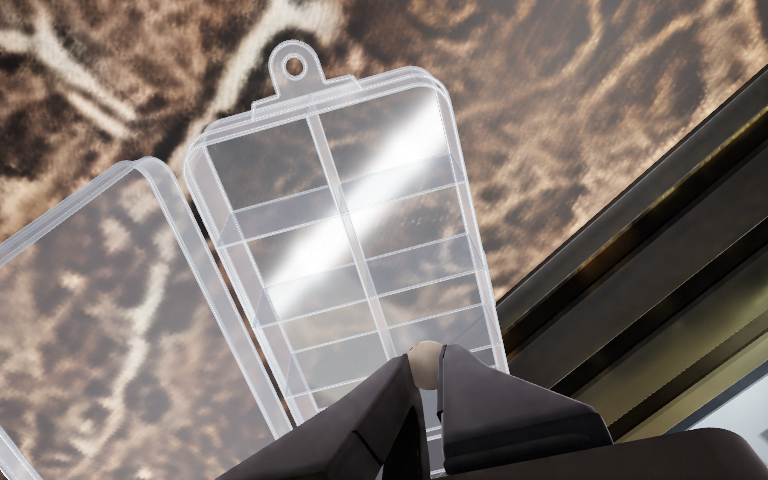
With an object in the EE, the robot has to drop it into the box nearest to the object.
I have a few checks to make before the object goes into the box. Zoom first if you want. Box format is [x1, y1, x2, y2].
[270, 190, 560, 480]
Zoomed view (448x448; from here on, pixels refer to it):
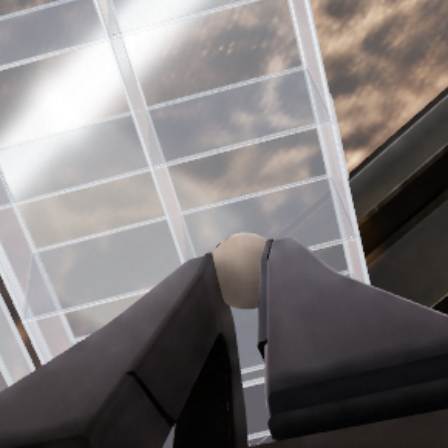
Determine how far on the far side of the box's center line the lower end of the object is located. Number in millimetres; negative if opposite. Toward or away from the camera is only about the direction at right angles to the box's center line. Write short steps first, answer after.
Leading end at (246, 267), box at (257, 203)
Gap along the axis ≈ 9.9 mm
Pushed straight in, it lands at (238, 230)
Its miss has a component of 22.4 px away from the camera
Scale that way ≈ 4.66 px/mm
Offset = 22.4 / 4.66 = 4.8 mm
=> 4.8
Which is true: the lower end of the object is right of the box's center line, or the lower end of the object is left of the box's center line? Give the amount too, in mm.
left, 4.2 mm
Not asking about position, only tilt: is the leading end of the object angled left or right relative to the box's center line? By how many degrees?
right, 4 degrees
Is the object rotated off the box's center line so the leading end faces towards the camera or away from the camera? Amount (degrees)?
away, 30 degrees
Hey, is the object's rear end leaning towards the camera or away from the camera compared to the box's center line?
towards
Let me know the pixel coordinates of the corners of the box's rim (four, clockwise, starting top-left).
(154, 169), (330, 123), (354, 235), (190, 277)
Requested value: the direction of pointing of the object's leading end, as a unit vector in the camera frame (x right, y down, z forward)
[0.12, -0.01, 0.99]
